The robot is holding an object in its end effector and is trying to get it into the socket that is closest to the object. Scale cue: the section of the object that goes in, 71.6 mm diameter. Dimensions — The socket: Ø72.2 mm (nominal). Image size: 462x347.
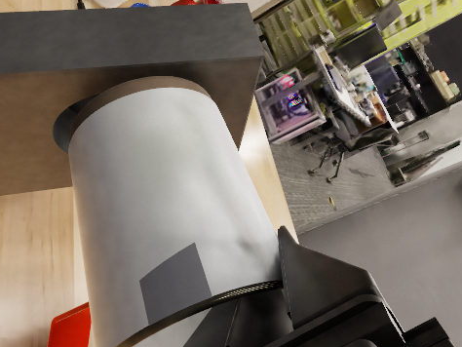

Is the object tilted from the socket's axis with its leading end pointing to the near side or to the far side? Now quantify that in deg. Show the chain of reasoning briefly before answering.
If it were straight, the object would be seen about 57° from end-on
It's seen about 53° from end-on
Its back end leans 57 - 53 = 4° to the near side, so its leading end points to the far side
Answer: far side, 4 degrees
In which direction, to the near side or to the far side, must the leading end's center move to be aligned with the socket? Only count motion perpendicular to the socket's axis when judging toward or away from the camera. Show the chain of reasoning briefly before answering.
Leading end at (144, 123), socket at (126, 131)
Gap along the axis ≈ 9.0 mm
Pushed straight in, it lands at (142, 108)
Its miss has a component of 21.3 px to the near side
Scale that way ≈ 1.09 px/mm
Offset = 21.3 / 1.09 = 19.5 mm
Answer: far side
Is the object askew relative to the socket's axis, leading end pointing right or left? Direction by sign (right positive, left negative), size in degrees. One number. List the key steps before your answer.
Leading end at (144, 123)
50 mm back along its center line: (172, 215)
If it were straight, that would be at (153, 223)
The difference has a component of 19.0 px right
At about 2.46 px/mm, that's 19.0 / 2.46 = 7.7 mm
Its back end leans asin(7.7 / 50) = 9° that way, so its leading end points left
Answer: -9
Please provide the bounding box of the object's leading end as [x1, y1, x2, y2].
[69, 73, 210, 164]
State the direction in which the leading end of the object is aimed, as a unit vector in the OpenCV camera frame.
[-0.36, -0.72, 0.60]
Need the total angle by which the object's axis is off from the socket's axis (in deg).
10 degrees
